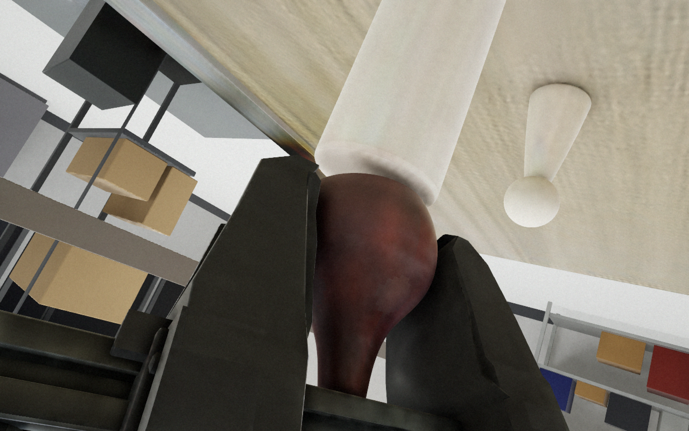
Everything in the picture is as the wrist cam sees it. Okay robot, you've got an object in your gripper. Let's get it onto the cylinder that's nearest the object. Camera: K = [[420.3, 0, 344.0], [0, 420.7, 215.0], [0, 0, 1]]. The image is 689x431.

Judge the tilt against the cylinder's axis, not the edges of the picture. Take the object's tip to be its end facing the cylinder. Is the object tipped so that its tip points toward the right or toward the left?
Its tip points toward the left.
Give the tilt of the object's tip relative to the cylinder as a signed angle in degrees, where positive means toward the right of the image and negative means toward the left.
-12°
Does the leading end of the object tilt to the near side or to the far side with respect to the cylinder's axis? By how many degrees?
far side, 18 degrees
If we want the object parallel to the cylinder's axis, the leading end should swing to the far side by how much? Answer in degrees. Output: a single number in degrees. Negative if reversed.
-18
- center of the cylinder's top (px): (372, 183)
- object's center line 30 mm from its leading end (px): (346, 349)
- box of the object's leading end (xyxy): [297, 170, 429, 244]
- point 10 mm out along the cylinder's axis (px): (356, 223)
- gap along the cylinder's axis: 7 mm
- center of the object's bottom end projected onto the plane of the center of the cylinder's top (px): (374, 183)
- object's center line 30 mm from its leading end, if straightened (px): (310, 344)
